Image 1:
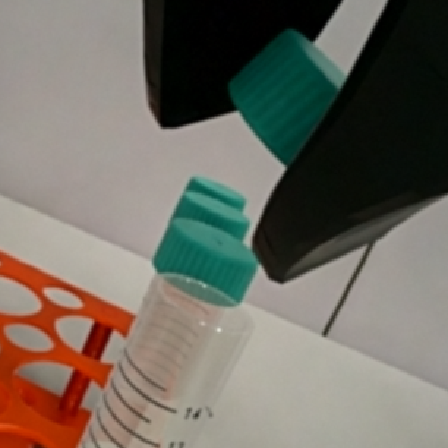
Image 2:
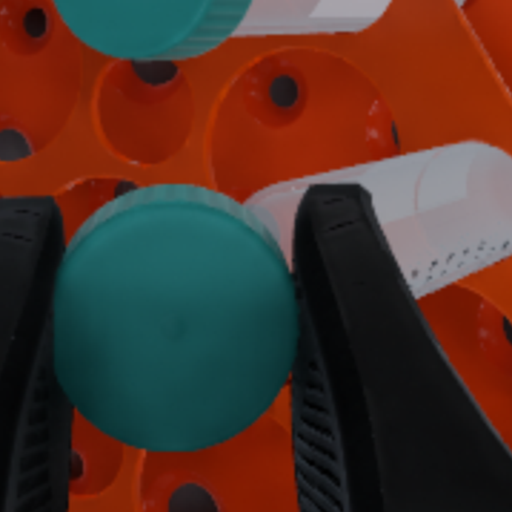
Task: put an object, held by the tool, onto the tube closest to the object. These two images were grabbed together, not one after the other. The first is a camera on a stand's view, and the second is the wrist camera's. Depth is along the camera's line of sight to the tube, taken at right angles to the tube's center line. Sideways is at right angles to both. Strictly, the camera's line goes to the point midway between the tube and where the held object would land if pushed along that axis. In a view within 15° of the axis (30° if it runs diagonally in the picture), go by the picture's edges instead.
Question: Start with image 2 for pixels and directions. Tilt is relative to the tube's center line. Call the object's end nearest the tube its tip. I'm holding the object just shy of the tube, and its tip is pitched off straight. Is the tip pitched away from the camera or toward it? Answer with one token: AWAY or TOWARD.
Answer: AWAY

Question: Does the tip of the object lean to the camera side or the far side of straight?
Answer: It leans to the far side, by 25°.

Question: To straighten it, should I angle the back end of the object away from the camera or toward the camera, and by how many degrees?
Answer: Away from the camera, 25 degrees

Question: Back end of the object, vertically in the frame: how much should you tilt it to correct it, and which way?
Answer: 10°, up

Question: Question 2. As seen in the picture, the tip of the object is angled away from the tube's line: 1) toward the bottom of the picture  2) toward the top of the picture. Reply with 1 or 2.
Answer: 2
